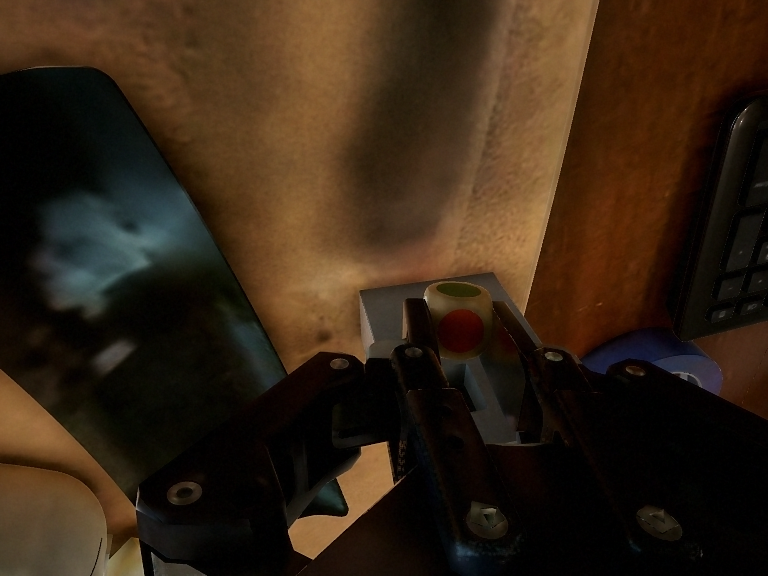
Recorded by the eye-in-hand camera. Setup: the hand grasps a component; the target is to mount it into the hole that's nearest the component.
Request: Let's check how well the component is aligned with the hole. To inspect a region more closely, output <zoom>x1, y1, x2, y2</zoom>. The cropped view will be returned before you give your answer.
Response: <zoom>330, 280, 580, 530</zoom>
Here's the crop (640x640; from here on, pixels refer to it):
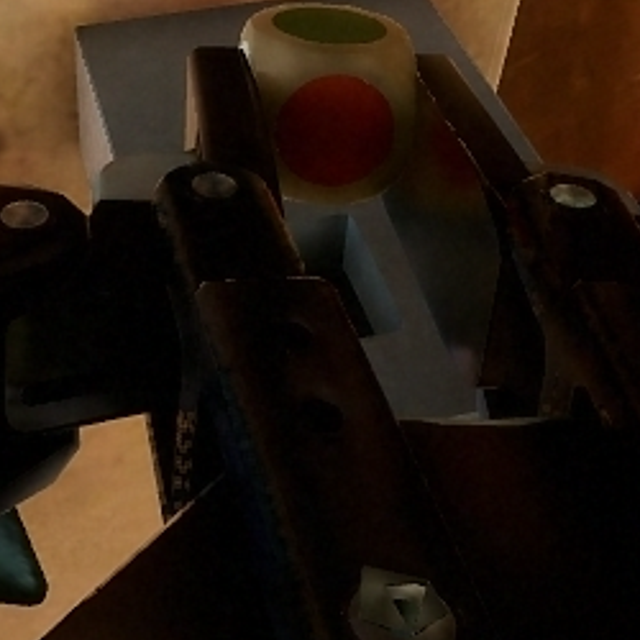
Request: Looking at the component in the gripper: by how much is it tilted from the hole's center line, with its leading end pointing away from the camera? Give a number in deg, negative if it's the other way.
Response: -19
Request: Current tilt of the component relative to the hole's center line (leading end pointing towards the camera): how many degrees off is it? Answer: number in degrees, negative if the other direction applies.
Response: 19
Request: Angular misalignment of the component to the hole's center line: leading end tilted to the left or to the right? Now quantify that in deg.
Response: 0°
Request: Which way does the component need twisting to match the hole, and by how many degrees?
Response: Counterclockwise, 11°
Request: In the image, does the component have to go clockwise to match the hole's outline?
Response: No.
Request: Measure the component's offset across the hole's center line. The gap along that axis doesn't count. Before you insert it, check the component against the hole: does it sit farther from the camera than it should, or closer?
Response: Closer
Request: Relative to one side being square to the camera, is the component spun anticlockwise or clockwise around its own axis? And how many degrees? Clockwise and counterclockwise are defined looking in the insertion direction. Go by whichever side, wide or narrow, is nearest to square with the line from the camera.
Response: Anticlockwise, 11°
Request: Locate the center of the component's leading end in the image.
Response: (313, 173)
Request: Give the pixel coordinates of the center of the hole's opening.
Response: (302, 281)
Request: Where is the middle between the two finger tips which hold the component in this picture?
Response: (315, 119)
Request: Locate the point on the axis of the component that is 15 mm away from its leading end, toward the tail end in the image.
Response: (324, 68)
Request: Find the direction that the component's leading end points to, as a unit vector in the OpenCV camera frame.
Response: [-0.05, 0.95, 0.31]
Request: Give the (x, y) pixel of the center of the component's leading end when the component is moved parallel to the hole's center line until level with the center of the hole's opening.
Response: (300, 307)
